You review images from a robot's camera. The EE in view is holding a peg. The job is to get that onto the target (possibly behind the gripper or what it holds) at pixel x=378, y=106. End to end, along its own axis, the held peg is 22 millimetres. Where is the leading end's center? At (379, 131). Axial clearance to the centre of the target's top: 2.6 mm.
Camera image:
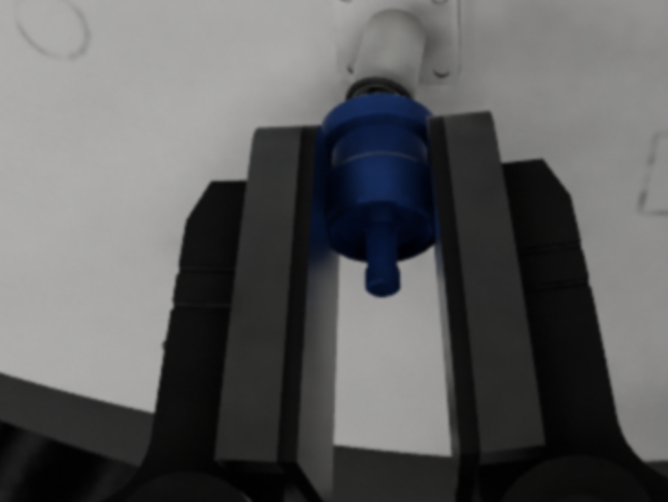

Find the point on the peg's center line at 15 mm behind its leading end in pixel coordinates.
(381, 234)
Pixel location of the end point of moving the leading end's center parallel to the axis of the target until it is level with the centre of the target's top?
(382, 117)
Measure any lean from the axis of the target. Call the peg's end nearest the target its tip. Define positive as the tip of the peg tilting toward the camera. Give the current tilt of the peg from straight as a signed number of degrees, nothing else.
4
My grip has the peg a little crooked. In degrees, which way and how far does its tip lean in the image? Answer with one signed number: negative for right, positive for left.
11°
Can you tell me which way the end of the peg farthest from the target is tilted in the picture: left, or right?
Right
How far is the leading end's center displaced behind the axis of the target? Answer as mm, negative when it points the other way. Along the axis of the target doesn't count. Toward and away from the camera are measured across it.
1.5
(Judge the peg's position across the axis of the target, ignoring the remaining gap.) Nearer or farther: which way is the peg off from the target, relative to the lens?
Farther
